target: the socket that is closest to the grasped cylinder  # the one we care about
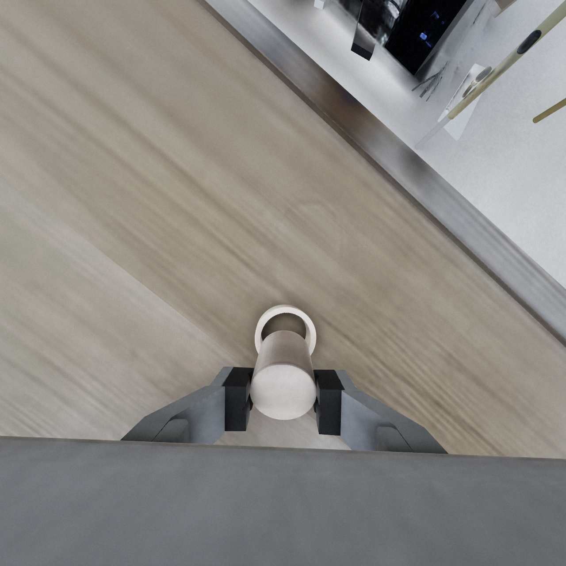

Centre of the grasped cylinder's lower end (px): (284, 351)
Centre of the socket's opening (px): (286, 338)
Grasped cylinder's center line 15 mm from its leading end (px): (283, 370)
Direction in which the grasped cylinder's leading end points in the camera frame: [0.03, -0.22, 0.97]
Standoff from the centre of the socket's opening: 8.1 mm
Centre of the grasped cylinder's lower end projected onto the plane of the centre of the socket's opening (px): (283, 347)
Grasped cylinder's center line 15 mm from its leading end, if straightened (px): (287, 363)
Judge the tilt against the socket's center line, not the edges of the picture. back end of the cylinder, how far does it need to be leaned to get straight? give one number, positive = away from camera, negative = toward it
-11°
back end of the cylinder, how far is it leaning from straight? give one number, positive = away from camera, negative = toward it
+11°
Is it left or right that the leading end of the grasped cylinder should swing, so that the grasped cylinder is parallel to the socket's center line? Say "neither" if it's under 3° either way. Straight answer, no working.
Left
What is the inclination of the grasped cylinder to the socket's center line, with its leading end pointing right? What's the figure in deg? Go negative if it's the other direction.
11
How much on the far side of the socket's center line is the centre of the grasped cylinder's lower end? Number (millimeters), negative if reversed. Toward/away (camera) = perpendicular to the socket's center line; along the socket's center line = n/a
4.7
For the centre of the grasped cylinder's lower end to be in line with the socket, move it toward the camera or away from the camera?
Toward
